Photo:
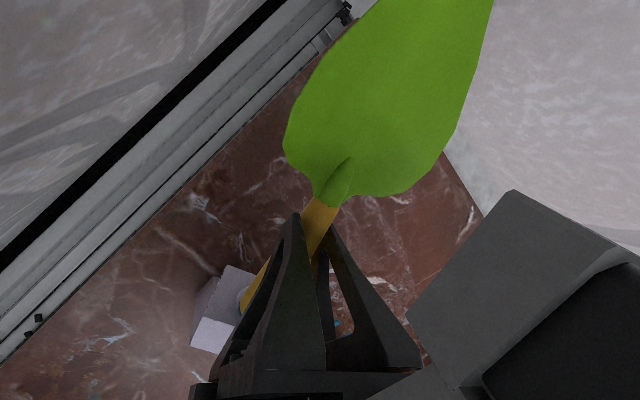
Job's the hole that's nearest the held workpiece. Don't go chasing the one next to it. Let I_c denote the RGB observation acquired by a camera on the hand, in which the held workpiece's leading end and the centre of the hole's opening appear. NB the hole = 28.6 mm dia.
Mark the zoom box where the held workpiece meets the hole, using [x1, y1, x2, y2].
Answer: [170, 190, 350, 370]
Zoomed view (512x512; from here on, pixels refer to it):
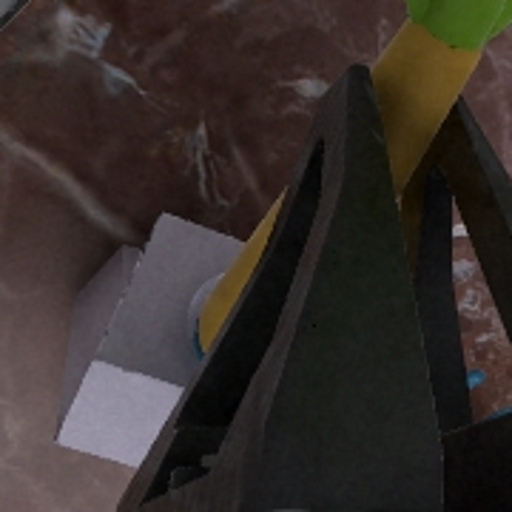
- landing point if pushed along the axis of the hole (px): (237, 354)
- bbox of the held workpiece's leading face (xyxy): [193, 294, 297, 395]
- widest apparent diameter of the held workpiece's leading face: 108 px
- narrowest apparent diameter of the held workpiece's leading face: 97 px
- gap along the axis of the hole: 7 mm

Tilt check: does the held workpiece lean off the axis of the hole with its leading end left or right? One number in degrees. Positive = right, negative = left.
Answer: -1

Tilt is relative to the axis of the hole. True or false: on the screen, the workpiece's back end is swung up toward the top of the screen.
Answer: True

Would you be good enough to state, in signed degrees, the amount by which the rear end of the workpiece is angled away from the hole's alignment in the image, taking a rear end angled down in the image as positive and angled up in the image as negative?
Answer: -6°
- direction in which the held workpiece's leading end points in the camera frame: [-0.46, 0.74, 0.49]

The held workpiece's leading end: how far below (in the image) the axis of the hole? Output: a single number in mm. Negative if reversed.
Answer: 9
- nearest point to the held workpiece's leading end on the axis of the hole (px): (252, 308)
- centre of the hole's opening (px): (243, 321)
